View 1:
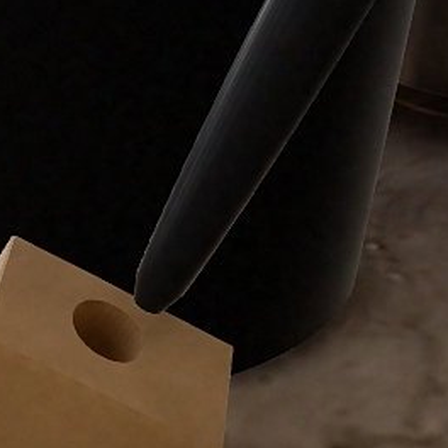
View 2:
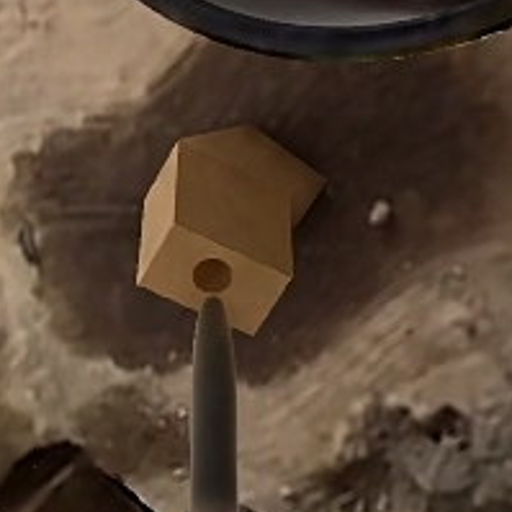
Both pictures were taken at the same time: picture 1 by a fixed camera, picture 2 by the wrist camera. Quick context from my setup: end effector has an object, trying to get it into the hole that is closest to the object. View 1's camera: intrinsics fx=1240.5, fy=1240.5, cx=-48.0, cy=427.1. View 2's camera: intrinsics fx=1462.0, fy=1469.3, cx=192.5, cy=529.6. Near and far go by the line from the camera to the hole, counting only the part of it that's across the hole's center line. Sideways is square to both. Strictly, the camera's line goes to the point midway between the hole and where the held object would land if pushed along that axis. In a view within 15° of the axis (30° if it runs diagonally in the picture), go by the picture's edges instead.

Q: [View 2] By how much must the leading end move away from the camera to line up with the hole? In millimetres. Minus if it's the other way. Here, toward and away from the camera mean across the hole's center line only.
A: -2.7

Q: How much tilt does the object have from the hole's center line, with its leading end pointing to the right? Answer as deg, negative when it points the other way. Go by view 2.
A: -1

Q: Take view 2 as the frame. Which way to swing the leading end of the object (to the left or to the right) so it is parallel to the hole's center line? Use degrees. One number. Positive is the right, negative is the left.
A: 1

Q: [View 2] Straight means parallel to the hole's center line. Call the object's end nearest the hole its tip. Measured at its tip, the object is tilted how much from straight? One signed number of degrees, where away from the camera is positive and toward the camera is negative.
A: +12°
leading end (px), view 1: (148, 304)
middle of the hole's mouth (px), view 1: (108, 330)
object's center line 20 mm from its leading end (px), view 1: (220, 176)
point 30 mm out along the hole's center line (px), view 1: (227, 174)
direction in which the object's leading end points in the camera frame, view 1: [-0.36, 0.73, 0.58]
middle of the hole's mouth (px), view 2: (212, 276)
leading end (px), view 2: (212, 302)
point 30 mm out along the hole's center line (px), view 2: (210, 340)
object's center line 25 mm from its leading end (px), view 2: (213, 340)
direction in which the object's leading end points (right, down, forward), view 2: [0.01, -0.52, 0.86]
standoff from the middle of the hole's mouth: 8.8 mm
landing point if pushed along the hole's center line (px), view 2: (213, 284)
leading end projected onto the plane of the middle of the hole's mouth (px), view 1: (115, 345)
